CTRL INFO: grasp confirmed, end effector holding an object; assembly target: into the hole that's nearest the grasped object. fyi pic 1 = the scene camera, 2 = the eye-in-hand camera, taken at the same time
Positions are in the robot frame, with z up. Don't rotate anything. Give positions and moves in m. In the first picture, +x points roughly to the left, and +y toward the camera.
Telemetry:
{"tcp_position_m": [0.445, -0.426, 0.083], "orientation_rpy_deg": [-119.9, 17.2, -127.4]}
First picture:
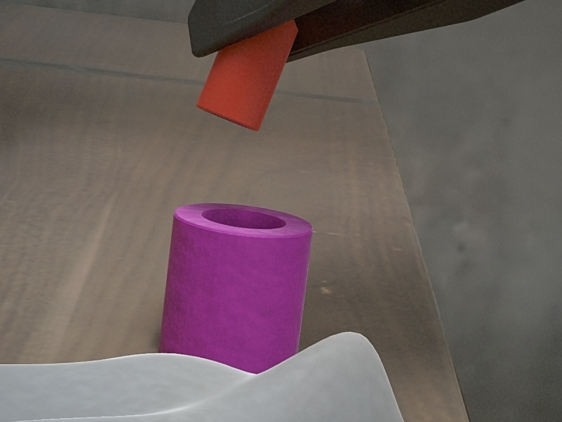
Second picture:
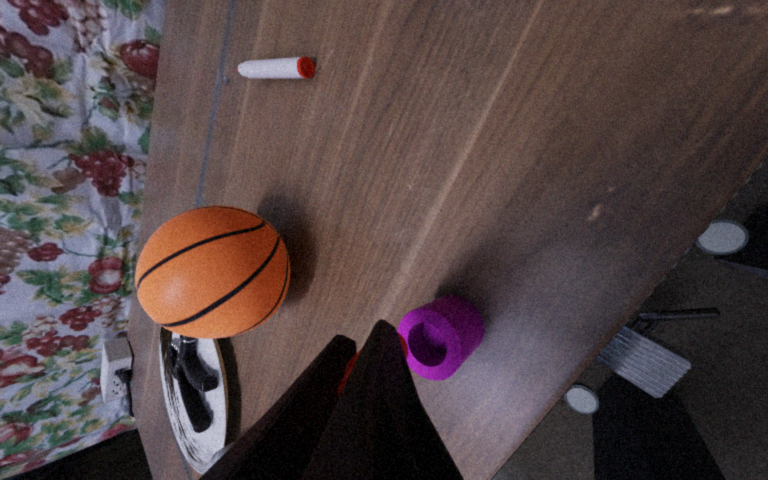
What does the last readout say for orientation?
[-119.9, 17.2, -127.4]
